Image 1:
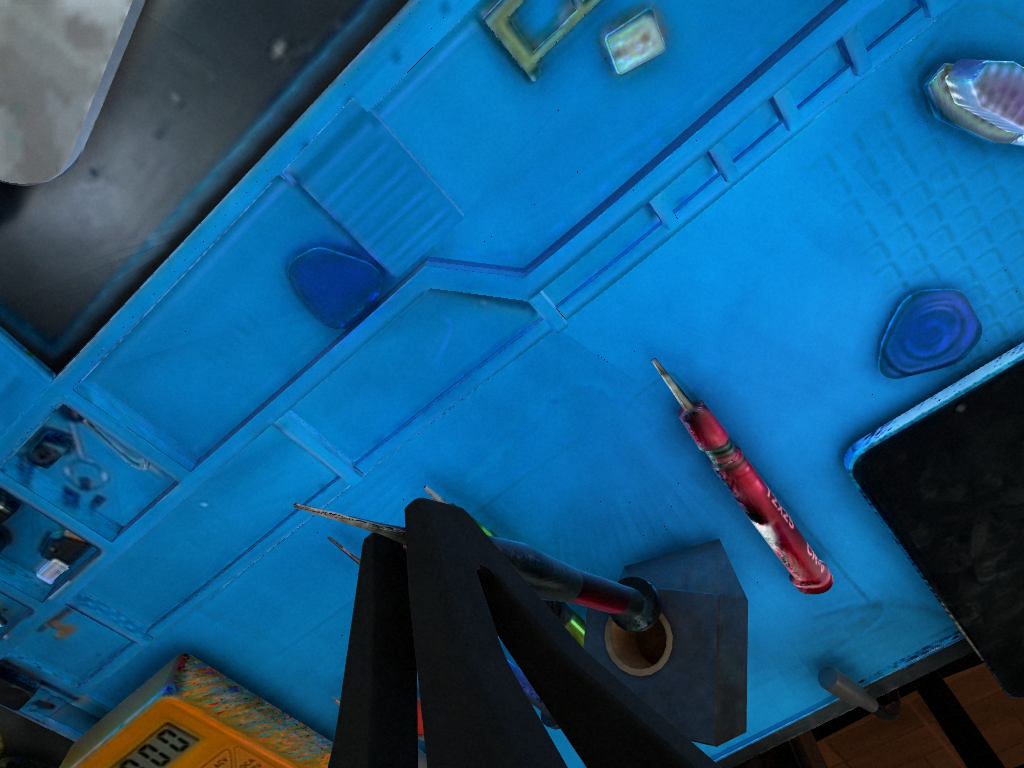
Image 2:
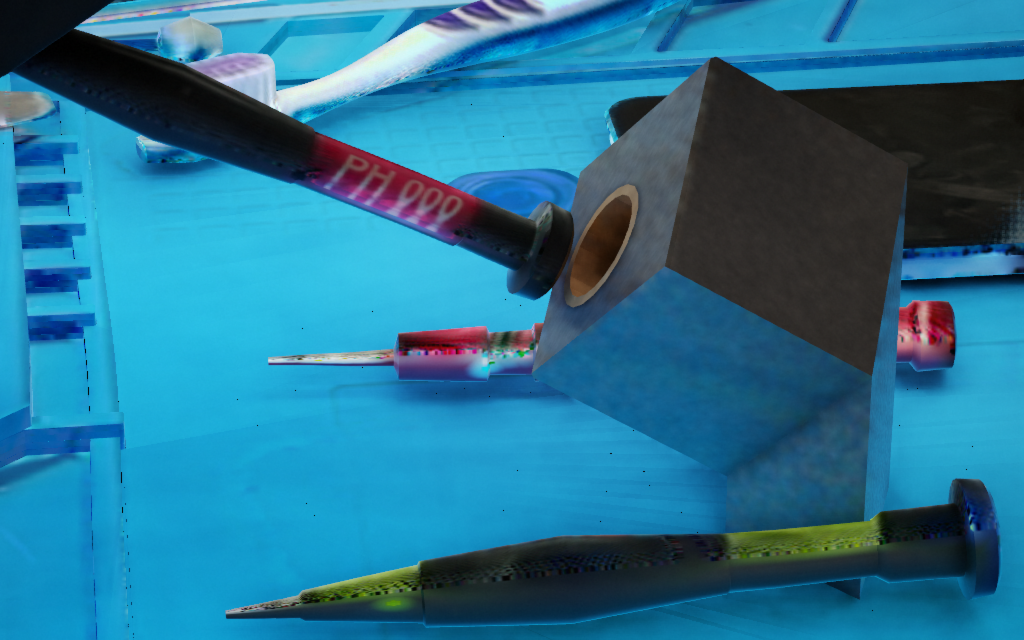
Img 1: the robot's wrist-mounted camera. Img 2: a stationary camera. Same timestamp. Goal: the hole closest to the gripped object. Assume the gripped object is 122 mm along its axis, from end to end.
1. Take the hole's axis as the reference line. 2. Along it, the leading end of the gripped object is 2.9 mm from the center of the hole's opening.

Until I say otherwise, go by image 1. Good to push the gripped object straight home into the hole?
Not yet. Swing the gripped object's rear end 4° down in the image and 3° closer to the camera, pivoting on its leading end. Shift the gripped object 8.5 mm down in the image and 1.3 mm farther from the camera. Then slide it straight in.
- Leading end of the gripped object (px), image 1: (638, 605)
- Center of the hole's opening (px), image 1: (637, 637)
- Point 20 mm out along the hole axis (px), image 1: (610, 636)
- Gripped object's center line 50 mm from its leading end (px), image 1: (548, 579)
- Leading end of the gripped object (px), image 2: (554, 257)
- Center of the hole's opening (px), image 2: (600, 245)
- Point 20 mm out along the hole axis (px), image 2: (485, 184)
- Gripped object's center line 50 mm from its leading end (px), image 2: (249, 131)
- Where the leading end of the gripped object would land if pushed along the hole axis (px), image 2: (571, 266)
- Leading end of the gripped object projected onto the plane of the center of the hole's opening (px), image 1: (642, 605)
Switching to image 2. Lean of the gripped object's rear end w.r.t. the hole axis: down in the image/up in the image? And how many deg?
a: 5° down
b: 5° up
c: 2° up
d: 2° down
a
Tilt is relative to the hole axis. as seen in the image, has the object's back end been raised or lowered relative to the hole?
it's been lowered.
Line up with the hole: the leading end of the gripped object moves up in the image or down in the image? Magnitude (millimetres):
Up, 4.7 mm
